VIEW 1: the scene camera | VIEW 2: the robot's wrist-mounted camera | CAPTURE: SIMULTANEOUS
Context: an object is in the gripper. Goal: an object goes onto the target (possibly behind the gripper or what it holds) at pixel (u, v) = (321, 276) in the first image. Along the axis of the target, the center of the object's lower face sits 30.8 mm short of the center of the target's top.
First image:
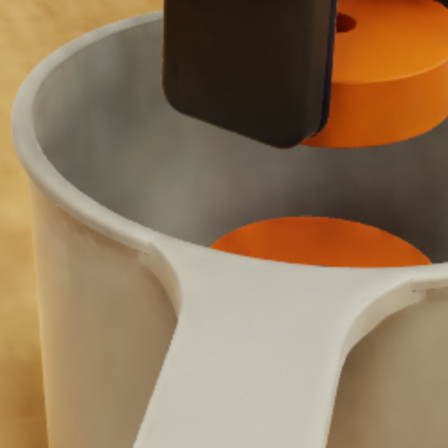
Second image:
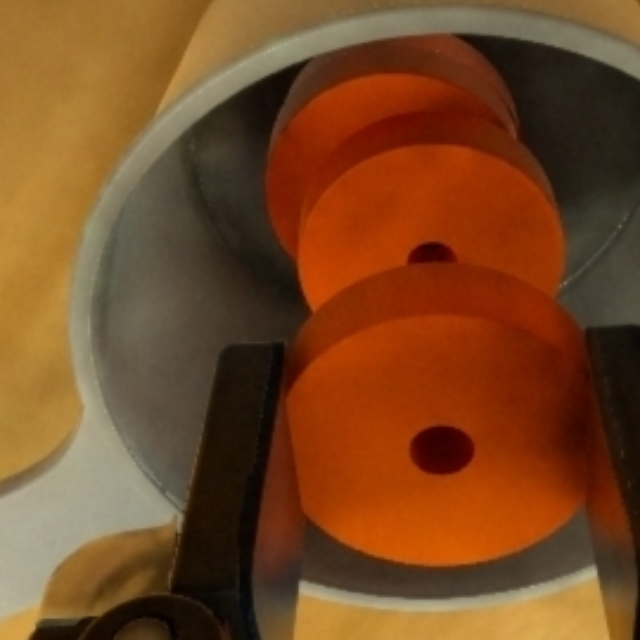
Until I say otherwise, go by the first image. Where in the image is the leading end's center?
[325, 86]
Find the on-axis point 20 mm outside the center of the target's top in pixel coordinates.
[332, 157]
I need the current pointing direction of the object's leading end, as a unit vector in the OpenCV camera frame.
[-0.07, 0.88, 0.47]
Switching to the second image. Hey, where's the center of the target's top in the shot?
[431, 265]
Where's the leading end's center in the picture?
[440, 393]
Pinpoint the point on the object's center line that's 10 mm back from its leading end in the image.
[441, 451]
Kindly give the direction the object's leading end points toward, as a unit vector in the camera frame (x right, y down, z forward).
[-0.01, -0.61, 0.79]
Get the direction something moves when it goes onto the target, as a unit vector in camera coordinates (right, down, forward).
[-0.04, -0.60, 0.80]
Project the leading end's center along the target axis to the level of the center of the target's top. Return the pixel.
[429, 253]
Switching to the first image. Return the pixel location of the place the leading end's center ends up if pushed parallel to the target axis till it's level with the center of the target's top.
[309, 272]
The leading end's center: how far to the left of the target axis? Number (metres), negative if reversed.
0.0018
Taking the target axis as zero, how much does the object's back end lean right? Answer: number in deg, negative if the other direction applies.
-1
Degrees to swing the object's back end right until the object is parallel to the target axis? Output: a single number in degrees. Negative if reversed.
1
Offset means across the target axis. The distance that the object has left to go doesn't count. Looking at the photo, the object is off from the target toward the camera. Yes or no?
No
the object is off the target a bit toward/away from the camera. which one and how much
away, 0.8 mm
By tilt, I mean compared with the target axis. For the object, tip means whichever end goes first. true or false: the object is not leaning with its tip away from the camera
false
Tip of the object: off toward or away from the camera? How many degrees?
Away, 2°
